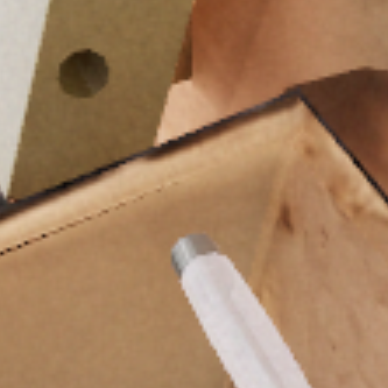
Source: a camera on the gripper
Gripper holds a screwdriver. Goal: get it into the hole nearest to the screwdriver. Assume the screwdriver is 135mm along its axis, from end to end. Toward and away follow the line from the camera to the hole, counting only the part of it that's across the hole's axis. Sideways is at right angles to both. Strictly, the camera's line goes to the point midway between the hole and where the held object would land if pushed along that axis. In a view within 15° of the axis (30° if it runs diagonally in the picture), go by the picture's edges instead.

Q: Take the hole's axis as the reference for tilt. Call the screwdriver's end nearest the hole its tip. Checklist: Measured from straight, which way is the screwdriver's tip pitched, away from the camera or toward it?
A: The tip is pitched 4° toward the camera.
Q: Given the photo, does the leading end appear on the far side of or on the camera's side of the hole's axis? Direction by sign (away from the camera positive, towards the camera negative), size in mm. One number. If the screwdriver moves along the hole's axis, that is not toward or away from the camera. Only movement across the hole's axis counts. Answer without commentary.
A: +1.0
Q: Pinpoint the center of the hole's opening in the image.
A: [83, 74]
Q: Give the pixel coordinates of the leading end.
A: [192, 251]
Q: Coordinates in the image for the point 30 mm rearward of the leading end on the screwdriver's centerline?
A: [254, 353]
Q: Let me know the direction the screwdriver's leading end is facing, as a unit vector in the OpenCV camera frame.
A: [-0.40, -0.66, 0.63]
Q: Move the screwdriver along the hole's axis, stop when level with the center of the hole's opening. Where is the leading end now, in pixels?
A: [88, 76]
